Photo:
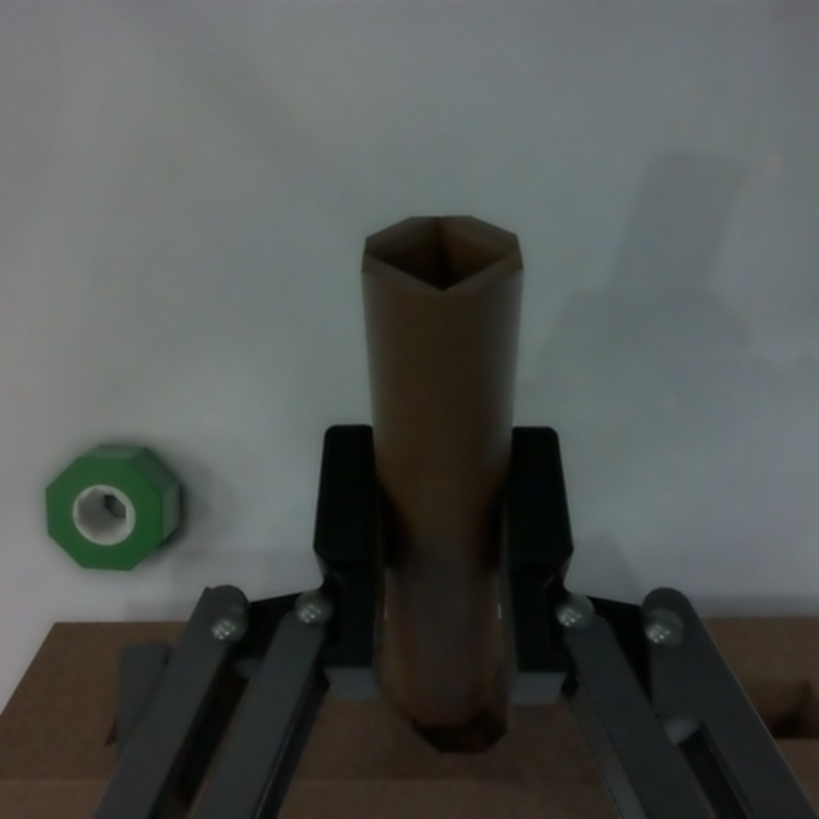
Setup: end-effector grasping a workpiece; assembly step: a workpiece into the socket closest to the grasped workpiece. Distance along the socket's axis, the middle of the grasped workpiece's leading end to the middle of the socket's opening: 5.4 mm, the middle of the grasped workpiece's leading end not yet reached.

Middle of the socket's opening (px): (460, 709)
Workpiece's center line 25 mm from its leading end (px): (442, 591)
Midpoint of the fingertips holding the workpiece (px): (441, 460)
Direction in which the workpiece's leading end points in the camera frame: [0.03, 0.77, 0.64]
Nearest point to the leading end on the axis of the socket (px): (460, 688)
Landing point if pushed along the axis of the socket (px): (442, 701)
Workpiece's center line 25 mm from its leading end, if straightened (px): (440, 569)
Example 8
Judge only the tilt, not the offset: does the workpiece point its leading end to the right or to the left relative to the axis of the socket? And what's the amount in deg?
1° left
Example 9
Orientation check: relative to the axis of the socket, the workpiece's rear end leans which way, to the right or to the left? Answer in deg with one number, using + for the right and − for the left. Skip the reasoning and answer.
1
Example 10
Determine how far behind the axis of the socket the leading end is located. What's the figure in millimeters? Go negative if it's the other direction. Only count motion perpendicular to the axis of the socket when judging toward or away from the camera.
1.8
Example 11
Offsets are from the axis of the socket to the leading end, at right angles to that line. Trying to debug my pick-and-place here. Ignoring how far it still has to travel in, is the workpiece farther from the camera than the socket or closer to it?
Farther
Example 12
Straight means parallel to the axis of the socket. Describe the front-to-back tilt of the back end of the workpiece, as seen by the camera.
Leaning toward the camera
